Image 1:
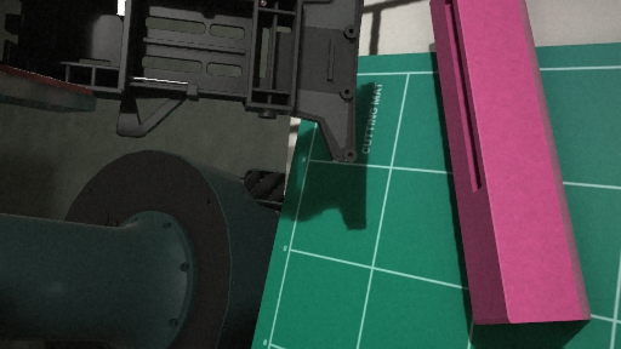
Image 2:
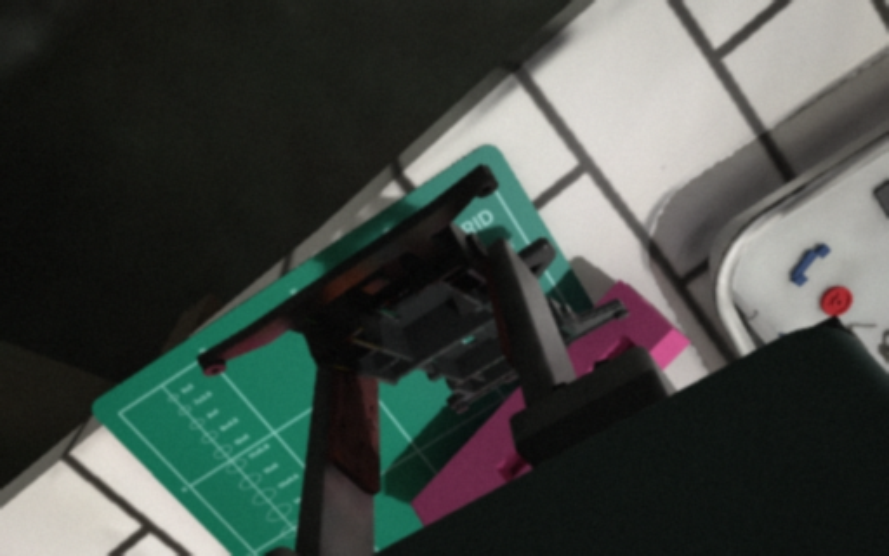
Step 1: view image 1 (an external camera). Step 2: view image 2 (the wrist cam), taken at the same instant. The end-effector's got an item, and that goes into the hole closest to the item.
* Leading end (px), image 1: [361, 64]
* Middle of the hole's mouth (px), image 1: [461, 86]
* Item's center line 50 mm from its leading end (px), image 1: [234, 49]
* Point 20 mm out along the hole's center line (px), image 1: [409, 88]
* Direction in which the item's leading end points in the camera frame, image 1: [0.98, 0.08, 0.17]
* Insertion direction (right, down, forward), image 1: [1.00, -0.04, 0.02]
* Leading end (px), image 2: [539, 359]
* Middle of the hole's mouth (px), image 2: [564, 409]
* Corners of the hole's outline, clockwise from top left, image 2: [624, 333], [638, 347], [507, 484], [495, 467]
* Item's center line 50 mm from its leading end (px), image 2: [491, 336]
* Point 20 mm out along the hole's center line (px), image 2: [543, 401]
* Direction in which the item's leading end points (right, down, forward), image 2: [0.43, 0.25, 0.87]
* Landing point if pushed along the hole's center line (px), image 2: [579, 378]
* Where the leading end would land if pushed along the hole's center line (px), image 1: [452, 61]
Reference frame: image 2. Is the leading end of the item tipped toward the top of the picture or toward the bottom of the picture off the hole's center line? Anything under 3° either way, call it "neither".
neither
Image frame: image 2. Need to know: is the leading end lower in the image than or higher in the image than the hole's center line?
Higher
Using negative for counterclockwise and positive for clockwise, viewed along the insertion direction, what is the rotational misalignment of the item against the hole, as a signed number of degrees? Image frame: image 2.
+15°
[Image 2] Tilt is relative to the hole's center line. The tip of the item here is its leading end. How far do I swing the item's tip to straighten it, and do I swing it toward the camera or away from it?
11°, toward the camera
